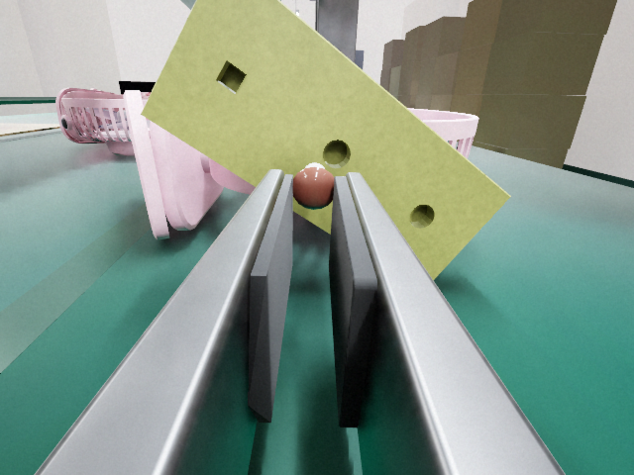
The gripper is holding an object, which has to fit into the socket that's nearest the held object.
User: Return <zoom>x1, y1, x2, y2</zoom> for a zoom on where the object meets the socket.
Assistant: <zoom>230, 100, 380, 250</zoom>
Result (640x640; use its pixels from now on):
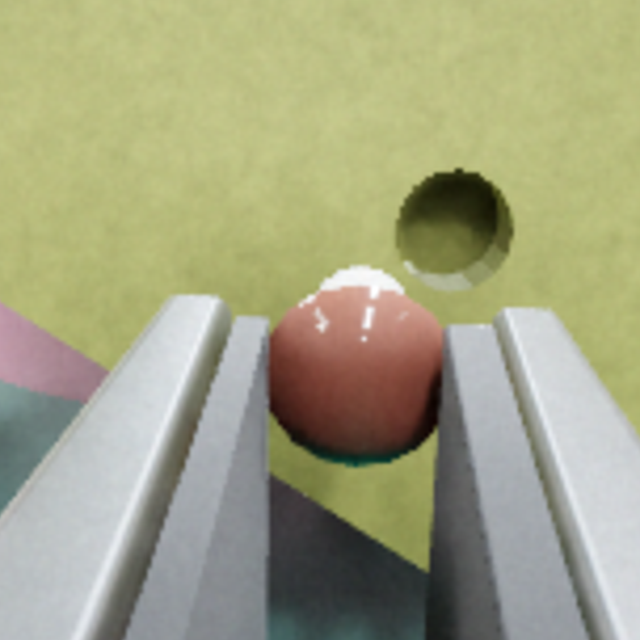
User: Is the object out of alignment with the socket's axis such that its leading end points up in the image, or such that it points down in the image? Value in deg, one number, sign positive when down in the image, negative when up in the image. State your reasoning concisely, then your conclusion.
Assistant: Leading end at (360, 313)
10 mm back along its center line: (358, 383)
If it were straight, that would be at (373, 348)
The difference has a component of 36.2 px down in the image
At about 15.62 px/mm, that's 36.2 / 15.62 = 2.3 mm
Its rear end leans asin(2.3 / 10) = 13° that way, so its leading end points up in the image
=> -13
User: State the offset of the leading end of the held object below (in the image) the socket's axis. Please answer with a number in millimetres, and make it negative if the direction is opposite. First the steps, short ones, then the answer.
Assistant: Leading end at (360, 313), socket at (454, 231)
Gap along the axis ≈ 23.5 mm
Pushed straight in, it lands at (339, 253)
Its miss has a component of 19.8 px down in the image
Scale that way ≈ 12.02 px/mm
Offset = 19.8 / 12.02 = 1.6 mm
=> 1.6
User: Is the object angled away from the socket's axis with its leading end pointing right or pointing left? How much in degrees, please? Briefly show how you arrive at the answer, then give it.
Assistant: Leading end at (360, 313)
10 mm back along its center line: (358, 383)
If it were straight, that would be at (373, 348)
The difference has a component of 14.3 px left
At about 15.88 px/mm, that's 14.3 / 15.88 = 0.9 mm
Its rear end leans asin(0.9 / 10) = 5° that way, so its leading end points right
=> Right, 5°
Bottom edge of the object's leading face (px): (361, 357)
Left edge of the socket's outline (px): (394, 232)
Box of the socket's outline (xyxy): [396, 171, 512, 290]
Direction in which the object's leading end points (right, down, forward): [0.01, -0.60, 0.80]
